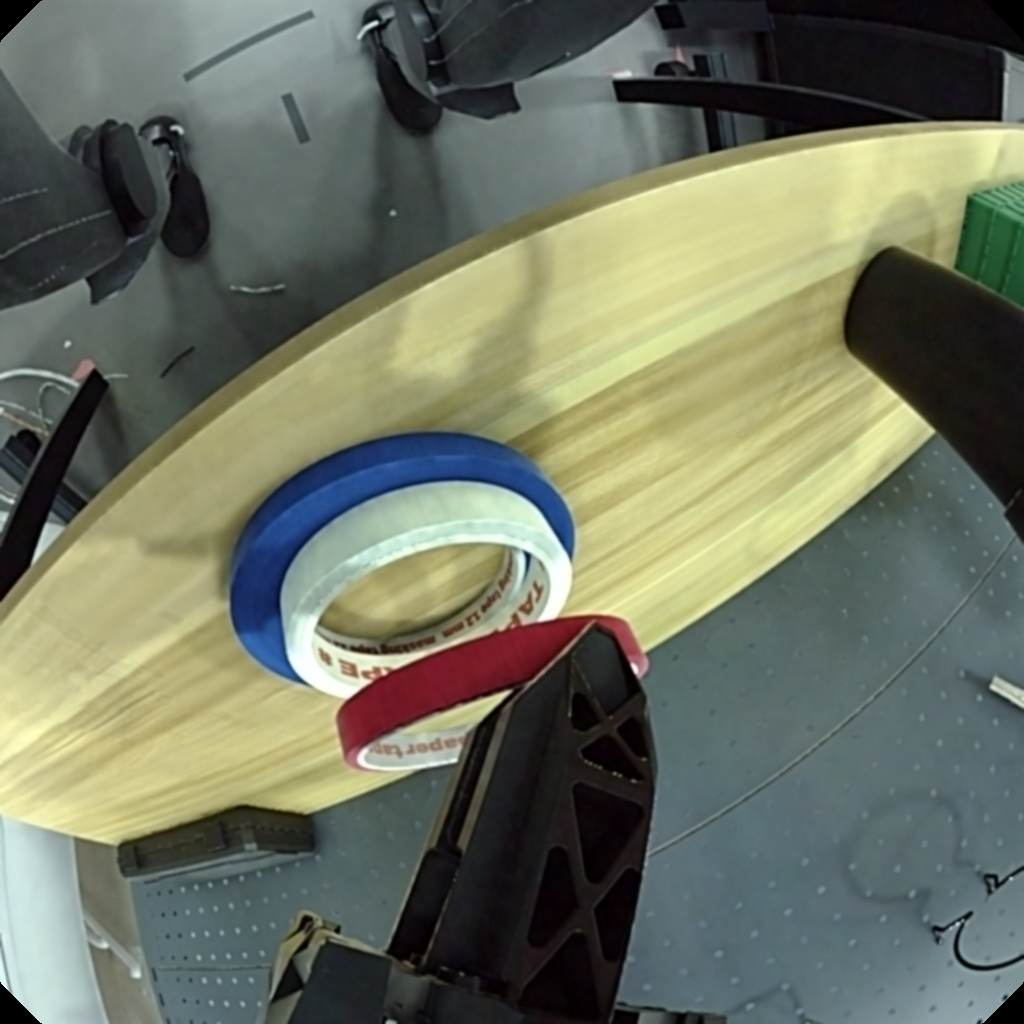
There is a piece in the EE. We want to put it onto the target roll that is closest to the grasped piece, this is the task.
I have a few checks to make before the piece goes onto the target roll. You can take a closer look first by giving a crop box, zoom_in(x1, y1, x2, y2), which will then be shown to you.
zoom_in(100, 260, 730, 890)
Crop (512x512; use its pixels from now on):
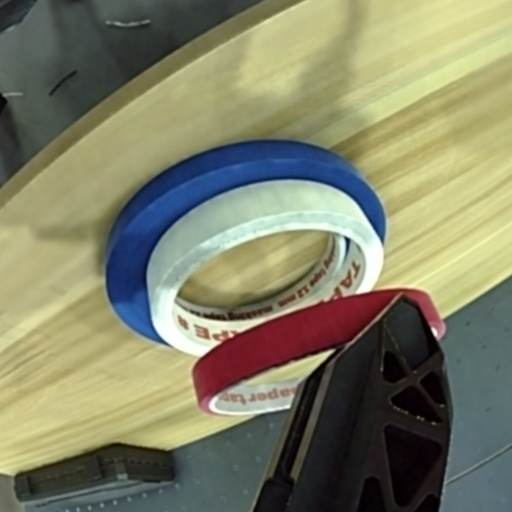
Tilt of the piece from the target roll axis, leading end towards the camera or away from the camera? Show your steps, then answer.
If it were straight, the piece would be seen about 68° from end-on
It's seen about 75° from end-on
Its back end leans 75 - 68 = 7° away from the camera, so its leading end points towards the camera
=> Towards
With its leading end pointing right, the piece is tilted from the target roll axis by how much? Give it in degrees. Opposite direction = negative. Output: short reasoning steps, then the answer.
Leading end at [315, 349]
10 mm back along its center line: [325, 376]
If it were straight, that would be at [326, 374]
The difference has a component of 2.1 px left
At about 2.98 px/mm, that's 2.1 / 2.98 = 0.7 mm
Its back end leans asin(0.7 / 10) = 4° that way, so its leading end points right
=> 4
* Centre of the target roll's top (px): [276, 302]
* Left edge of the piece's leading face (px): [199, 383]
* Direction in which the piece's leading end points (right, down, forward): [-0.33, -0.76, 0.56]
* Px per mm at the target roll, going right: 2.7
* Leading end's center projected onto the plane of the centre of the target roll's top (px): [292, 296]
